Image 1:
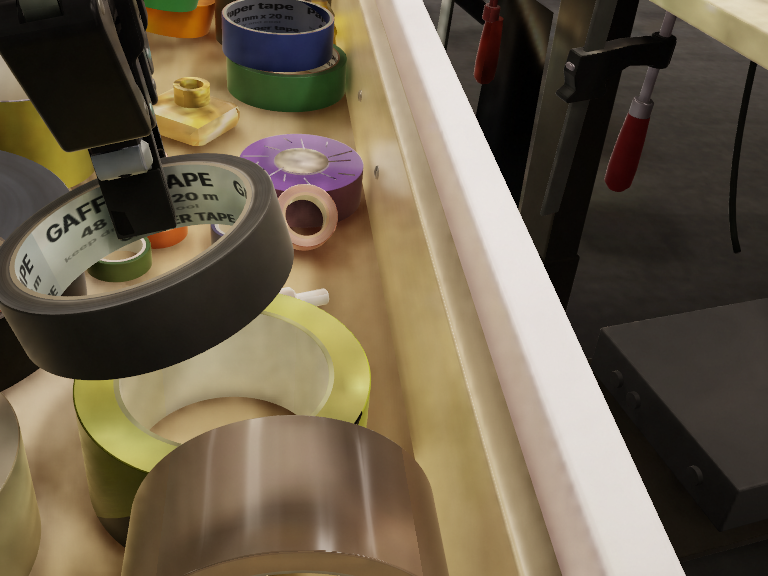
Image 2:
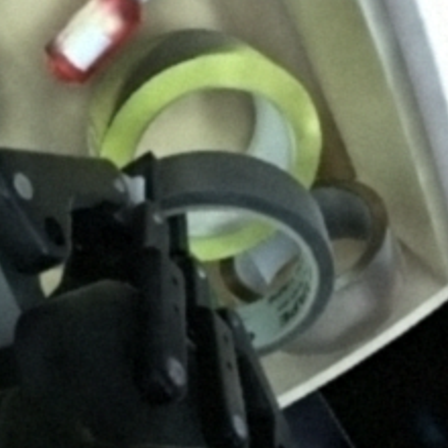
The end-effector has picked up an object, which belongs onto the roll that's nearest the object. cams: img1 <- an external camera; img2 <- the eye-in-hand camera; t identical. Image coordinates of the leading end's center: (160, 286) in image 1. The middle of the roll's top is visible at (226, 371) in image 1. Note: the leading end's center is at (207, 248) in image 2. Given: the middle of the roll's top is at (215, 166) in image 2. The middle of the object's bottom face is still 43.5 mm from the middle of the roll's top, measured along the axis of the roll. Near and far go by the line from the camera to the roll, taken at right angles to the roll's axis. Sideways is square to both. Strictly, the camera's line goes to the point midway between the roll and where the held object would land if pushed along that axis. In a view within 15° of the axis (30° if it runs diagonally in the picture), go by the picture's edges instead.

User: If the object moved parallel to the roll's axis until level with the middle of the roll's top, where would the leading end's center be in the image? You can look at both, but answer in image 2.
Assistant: (182, 196)

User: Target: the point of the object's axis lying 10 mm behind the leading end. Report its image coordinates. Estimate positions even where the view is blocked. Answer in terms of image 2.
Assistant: (207, 265)

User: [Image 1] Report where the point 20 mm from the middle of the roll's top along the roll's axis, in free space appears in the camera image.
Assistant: (224, 329)

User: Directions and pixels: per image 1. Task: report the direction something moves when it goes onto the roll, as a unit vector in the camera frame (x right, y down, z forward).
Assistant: [-0.08, 0.81, 0.59]

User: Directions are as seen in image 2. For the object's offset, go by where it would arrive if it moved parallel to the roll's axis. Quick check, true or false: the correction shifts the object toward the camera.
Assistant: True

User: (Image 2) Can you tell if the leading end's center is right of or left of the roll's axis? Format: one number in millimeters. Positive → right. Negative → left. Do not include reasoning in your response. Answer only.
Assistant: -20

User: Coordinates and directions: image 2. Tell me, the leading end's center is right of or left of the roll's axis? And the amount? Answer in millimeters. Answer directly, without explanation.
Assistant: Left, 20 mm

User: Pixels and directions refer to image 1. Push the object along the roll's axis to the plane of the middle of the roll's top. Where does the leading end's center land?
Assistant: (169, 382)

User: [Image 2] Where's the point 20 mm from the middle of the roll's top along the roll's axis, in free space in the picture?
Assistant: (228, 186)

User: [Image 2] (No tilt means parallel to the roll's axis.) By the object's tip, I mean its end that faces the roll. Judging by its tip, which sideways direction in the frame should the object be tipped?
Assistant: Left

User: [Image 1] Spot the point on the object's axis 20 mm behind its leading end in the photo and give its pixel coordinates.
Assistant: (137, 236)

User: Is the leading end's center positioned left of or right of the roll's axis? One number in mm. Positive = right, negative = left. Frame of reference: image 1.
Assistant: -21

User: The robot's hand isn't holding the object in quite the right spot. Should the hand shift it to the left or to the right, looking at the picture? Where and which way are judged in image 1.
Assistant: It should shift it to the right.
